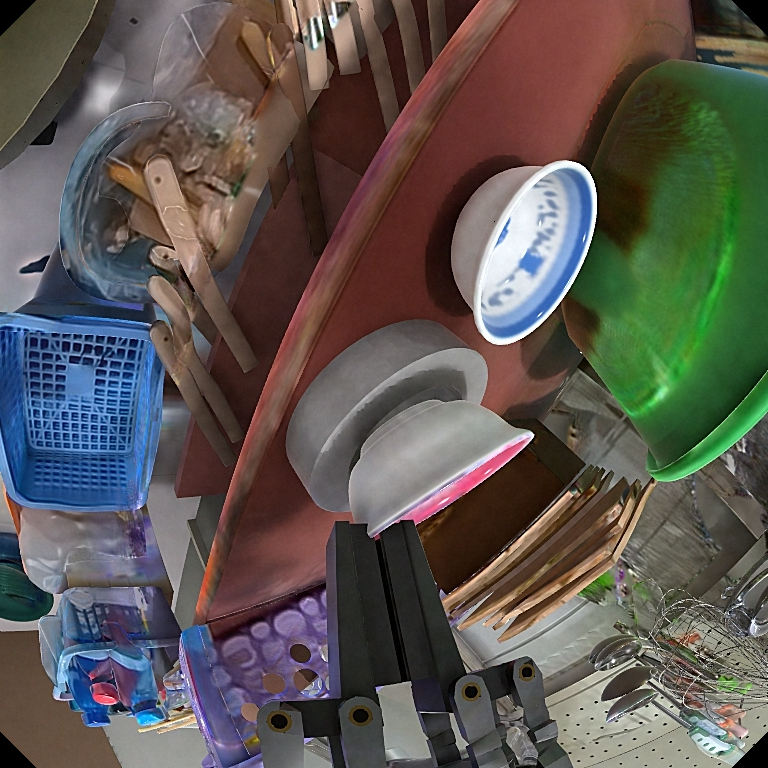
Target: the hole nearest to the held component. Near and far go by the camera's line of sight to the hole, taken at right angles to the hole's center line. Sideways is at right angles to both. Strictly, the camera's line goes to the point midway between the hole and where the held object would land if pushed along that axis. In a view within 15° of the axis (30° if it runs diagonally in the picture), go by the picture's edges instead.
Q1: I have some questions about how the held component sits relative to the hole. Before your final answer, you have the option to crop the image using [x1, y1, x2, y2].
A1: [190, 250, 550, 610]
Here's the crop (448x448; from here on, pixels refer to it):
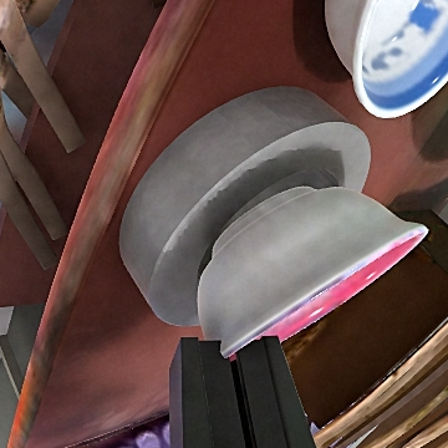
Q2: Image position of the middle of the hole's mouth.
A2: (272, 238)
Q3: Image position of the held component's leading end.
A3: (264, 224)
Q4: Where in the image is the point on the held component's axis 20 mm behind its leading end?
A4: (295, 271)
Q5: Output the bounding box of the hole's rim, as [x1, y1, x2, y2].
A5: [197, 168, 338, 297]
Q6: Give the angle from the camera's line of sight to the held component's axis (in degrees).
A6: 72.8°
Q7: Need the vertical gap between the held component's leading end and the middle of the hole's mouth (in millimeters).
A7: 7.4 mm
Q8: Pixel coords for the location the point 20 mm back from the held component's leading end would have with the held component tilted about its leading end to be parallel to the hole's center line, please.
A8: (301, 264)
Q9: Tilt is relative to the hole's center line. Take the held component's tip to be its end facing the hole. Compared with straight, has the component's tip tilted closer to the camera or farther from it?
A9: Closer to the camera.
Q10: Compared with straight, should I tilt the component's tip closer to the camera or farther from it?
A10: Farther from the camera.
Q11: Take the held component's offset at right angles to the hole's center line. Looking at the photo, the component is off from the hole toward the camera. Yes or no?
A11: Yes
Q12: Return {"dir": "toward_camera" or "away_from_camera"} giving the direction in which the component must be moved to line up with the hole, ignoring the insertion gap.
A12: {"dir": "away_from_camera"}
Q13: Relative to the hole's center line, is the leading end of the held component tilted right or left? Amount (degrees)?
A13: Right, 8.3°
